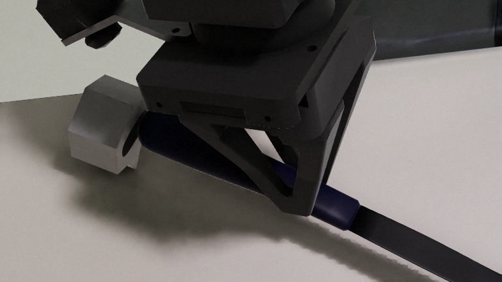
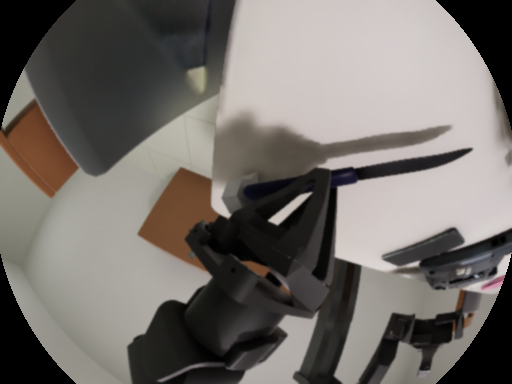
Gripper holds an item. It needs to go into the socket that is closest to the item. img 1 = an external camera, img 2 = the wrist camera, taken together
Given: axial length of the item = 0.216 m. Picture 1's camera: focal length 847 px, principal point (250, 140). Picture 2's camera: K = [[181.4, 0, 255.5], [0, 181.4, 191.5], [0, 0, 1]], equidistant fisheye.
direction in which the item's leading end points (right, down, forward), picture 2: [-0.78, 0.15, 0.60]
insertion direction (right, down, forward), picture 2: [-0.74, 0.14, 0.66]
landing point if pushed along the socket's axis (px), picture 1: (140, 118)
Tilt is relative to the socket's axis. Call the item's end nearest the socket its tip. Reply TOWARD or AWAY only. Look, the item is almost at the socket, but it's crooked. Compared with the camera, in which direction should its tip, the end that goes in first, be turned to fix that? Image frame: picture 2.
AWAY
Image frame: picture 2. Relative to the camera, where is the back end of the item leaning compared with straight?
Away from the camera
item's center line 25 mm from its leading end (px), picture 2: (266, 191)
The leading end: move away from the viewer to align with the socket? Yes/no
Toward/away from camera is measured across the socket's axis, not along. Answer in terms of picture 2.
yes
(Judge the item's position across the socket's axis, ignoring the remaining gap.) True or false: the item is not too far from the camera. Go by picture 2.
True
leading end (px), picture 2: (246, 195)
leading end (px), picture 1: (142, 119)
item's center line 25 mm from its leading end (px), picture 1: (189, 140)
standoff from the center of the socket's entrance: 1.2 mm
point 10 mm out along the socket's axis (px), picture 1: (153, 140)
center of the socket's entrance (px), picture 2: (250, 195)
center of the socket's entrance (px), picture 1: (134, 133)
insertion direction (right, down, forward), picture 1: [-0.93, -0.35, 0.14]
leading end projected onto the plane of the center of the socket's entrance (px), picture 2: (246, 195)
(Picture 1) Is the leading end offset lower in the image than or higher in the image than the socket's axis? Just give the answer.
higher
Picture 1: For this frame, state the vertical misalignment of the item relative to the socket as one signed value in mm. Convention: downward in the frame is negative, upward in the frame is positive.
+7.3 mm
